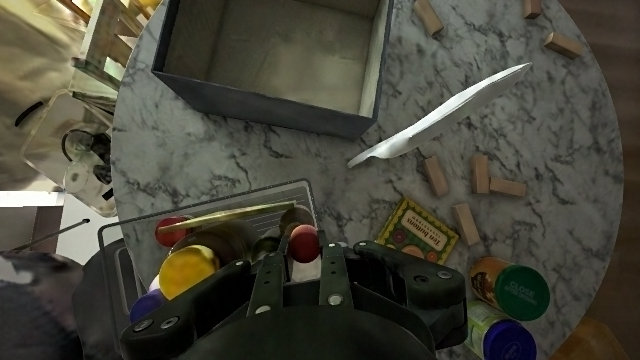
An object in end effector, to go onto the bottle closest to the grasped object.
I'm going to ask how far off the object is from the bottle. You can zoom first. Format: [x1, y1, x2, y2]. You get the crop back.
[250, 190, 350, 290]
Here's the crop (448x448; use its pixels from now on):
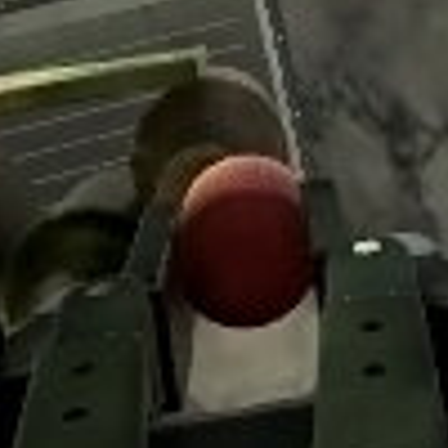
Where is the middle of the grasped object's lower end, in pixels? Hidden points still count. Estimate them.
(246, 219)
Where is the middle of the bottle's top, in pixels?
(202, 206)
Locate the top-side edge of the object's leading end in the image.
(247, 154)
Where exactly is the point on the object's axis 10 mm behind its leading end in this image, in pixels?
(247, 239)
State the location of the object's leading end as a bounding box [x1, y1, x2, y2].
[180, 154, 311, 284]
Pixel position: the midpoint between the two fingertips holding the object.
(248, 240)
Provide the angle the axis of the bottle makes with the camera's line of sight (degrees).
11
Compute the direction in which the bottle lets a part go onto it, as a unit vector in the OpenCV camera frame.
[-0.08, 0.08, 0.99]
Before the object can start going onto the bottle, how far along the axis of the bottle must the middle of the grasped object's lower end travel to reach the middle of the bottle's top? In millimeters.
Unclear from nearly end-on: probably 24 to 46 mm. A side view would help.
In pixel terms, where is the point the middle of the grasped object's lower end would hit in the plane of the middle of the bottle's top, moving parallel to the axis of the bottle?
(245, 193)
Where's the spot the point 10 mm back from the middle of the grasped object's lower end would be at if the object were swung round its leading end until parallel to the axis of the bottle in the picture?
(246, 231)
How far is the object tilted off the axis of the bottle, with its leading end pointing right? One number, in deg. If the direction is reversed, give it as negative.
-1
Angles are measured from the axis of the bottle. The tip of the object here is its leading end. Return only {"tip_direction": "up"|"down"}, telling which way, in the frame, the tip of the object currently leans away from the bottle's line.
{"tip_direction": "up"}
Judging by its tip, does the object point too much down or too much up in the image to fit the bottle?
up
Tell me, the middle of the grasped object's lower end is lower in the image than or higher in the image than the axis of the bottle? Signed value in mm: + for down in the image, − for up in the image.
-2.5
